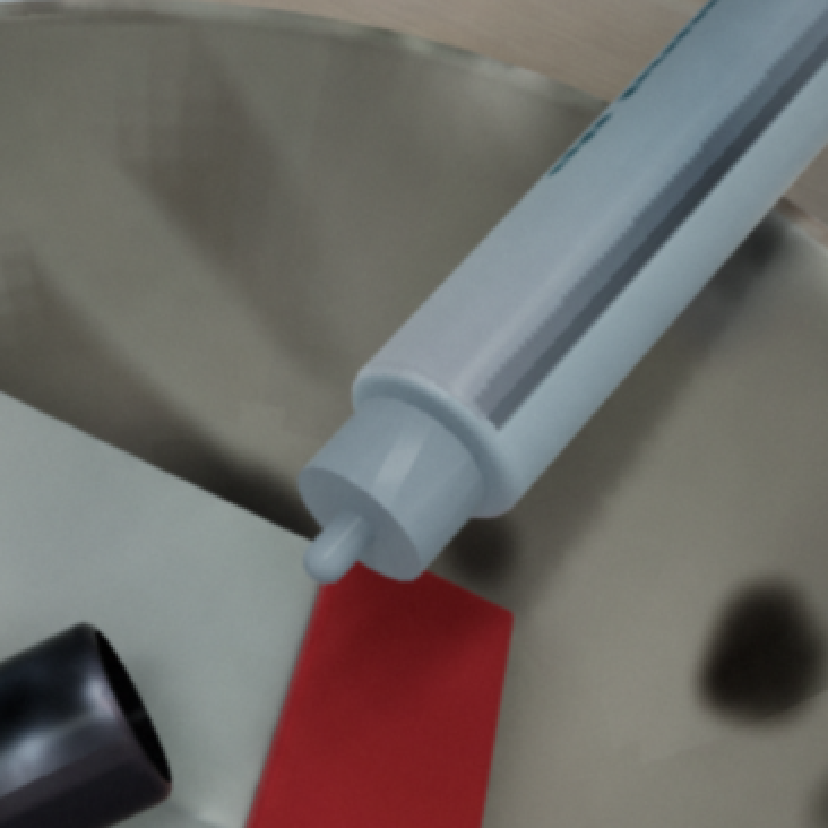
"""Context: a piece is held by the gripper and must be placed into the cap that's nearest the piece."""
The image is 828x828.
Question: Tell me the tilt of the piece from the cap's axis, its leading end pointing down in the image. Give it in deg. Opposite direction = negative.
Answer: 21
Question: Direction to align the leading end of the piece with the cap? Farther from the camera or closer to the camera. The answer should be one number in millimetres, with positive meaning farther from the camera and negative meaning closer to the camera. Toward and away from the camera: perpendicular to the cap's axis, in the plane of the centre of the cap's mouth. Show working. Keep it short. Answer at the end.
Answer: Leading end at (311, 577), cap at (133, 706)
Gap along the axis ≈ 15.9 mm
Pushed straight in, it lands at (110, 675)
Its miss has a component of 7.2 px closer to the camera
Scale that way ≈ 1.73 px/mm
Offset = 7.2 / 1.73 = 4.2 mm
Final answer: 4.2
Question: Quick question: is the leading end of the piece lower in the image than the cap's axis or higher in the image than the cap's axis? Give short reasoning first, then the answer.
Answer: Leading end at (311, 577), cap at (133, 706)
Gap along the axis ≈ 15.9 mm
Pushed straight in, it lands at (110, 675)
Its miss has a component of 38.1 px up in the image
Scale that way ≈ 13.66 px/mm
Offset = 38.1 / 13.66 = 2.8 mm
Final answer: Higher
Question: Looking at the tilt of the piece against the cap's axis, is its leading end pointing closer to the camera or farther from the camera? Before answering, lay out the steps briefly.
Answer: If it were straight, the piece would be seen about 95° from end-on
It's seen about 108° from end-on
Its rear end leans 108 - 95 = 13° farther from the camera, so its leading end points closer to the camera
Final answer: Closer
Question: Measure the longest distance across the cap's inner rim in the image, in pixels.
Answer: 169
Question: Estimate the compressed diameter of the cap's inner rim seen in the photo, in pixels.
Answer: 21
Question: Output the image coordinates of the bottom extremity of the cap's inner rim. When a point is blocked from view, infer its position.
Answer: (170, 782)
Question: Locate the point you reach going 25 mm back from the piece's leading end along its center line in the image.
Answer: (523, 340)
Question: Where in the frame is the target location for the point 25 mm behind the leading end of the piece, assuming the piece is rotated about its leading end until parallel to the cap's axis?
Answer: (632, 421)
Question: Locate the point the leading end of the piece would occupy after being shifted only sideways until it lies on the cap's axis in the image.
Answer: (323, 613)
